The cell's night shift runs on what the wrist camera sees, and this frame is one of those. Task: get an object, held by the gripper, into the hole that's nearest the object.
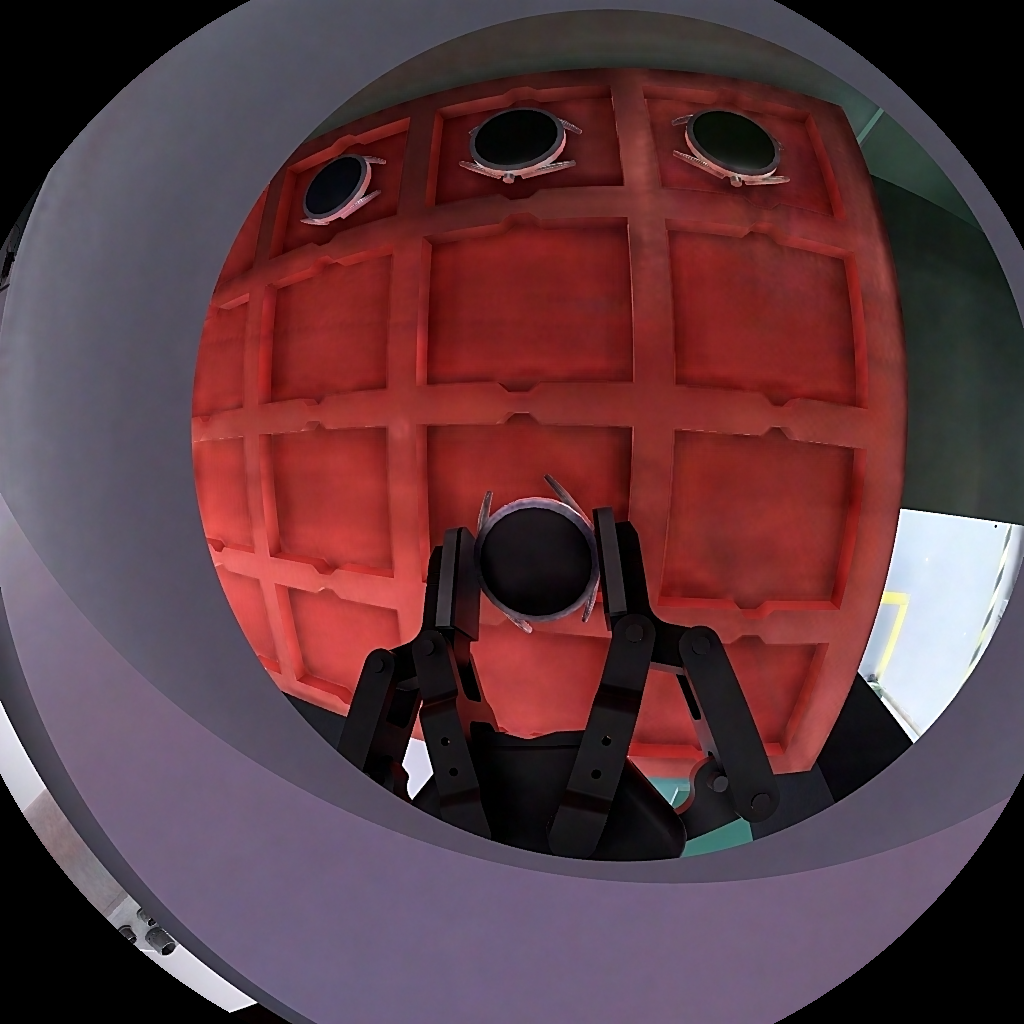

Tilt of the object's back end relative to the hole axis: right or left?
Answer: Right

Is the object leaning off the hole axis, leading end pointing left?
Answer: Yes

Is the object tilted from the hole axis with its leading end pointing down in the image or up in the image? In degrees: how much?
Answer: Down, 3°

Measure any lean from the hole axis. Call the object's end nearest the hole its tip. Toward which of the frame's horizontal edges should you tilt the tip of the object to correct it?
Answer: Toward the top edge

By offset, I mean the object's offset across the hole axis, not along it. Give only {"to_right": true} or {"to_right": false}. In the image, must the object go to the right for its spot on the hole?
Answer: {"to_right": false}

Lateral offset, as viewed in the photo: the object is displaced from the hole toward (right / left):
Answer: Right

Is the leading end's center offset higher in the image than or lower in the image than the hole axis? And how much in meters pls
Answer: Lower, 0.0137 m

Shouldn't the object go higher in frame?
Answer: Yes
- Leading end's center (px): (538, 556)
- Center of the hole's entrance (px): (517, 512)
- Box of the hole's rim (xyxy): [415, 413, 635, 612]
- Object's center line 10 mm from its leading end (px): (535, 563)
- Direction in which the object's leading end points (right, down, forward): [0.20, -0.14, 0.97]
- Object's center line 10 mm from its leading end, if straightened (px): (533, 564)
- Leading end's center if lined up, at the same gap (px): (508, 519)
